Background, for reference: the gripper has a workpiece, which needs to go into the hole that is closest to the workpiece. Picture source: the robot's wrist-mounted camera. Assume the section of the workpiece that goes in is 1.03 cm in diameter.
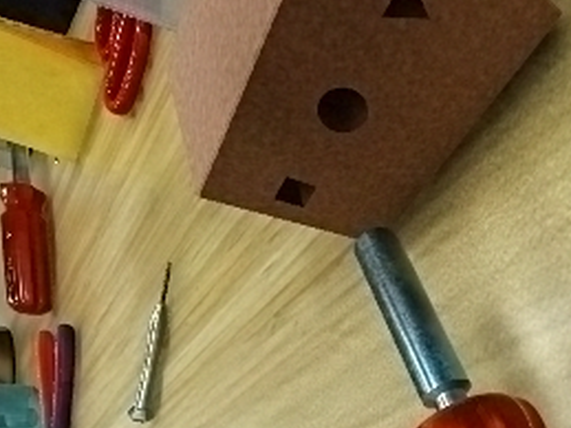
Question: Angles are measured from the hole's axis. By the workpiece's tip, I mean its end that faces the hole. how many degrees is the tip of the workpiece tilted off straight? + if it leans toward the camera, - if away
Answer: -5°

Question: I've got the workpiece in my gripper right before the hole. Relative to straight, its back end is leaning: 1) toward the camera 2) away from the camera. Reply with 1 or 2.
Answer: 1

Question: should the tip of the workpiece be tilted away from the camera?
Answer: no

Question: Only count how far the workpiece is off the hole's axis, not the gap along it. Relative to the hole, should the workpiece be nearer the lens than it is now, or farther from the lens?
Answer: Nearer

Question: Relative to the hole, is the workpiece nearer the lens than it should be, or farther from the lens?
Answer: Farther

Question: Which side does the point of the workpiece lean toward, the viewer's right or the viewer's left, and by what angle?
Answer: The viewer's left, 6°

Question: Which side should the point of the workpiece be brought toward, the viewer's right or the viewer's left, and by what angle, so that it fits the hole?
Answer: The viewer's right, 6°

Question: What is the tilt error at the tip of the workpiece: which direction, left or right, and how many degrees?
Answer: Left, 6°

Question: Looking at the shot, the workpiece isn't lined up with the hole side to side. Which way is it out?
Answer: Left

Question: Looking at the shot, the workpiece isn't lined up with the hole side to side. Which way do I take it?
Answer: Right
